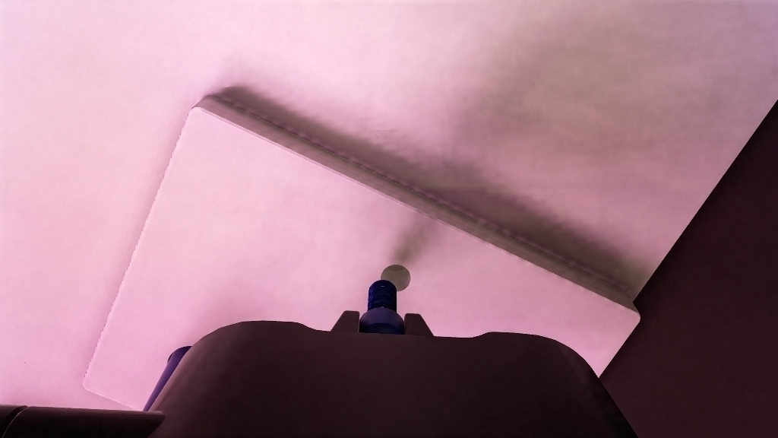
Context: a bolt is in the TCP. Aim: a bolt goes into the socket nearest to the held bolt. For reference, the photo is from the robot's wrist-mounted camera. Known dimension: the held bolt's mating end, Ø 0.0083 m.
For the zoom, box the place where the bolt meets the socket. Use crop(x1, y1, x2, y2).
crop(310, 240, 430, 360)
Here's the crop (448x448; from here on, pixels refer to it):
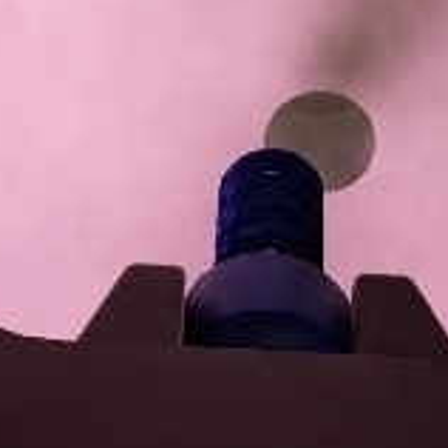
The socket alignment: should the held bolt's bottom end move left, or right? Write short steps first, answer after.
Leading end at (271, 191), socket at (320, 143)
Gap along the axis ≈ 8.5 mm
Pushed straight in, it lands at (272, 141)
Its miss has a component of 47.9 px left
Scale that way ≈ 12.24 px/mm
Offset = 47.9 / 12.24 = 3.9 mm
=> right
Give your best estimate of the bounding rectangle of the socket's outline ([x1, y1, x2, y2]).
[265, 92, 375, 192]
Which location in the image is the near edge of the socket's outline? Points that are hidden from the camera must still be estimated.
(321, 92)
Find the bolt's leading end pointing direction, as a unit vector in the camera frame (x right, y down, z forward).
[0.02, -0.38, 0.93]
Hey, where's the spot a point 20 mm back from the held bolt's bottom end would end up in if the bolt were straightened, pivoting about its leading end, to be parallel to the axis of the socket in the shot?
(266, 324)
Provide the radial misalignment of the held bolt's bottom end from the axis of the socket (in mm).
3.9 mm
